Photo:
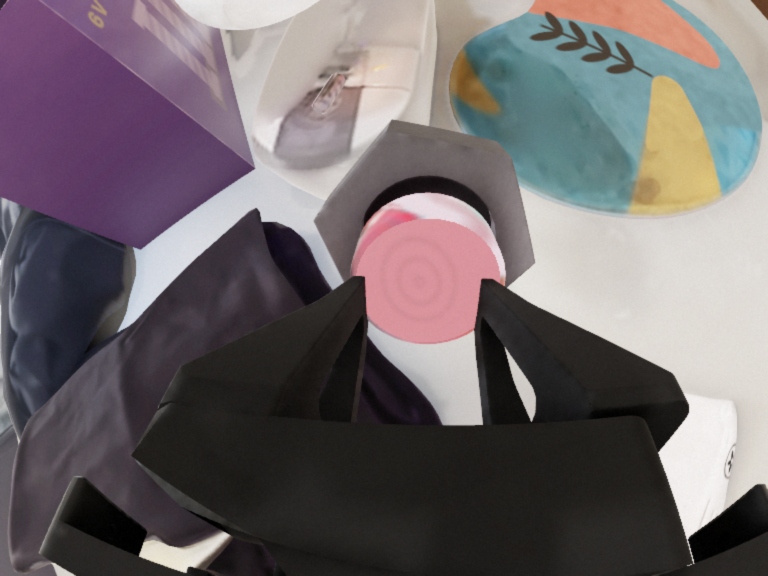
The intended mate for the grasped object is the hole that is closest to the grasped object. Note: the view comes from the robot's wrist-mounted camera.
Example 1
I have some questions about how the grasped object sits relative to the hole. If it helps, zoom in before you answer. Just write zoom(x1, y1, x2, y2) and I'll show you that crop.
zoom(300, 100, 590, 390)
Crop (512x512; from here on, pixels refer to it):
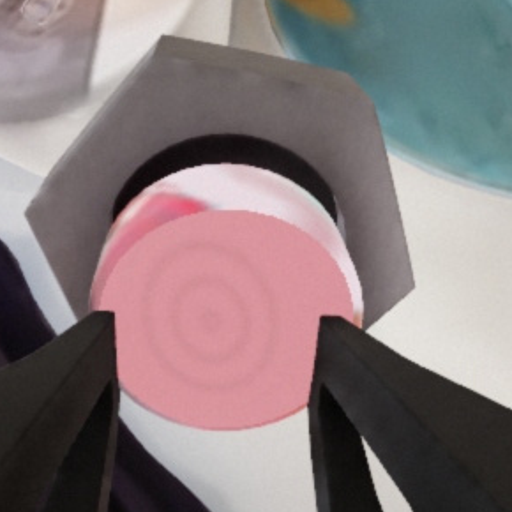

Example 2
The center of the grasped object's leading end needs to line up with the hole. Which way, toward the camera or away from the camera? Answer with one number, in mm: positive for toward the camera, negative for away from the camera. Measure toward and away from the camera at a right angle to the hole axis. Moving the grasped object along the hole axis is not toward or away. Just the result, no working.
2.4
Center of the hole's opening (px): (226, 250)
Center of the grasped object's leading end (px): (223, 278)
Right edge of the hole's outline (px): (345, 247)
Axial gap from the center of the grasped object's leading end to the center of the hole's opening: 7.3 mm
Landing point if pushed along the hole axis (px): (223, 261)
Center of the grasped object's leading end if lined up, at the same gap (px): (226, 267)
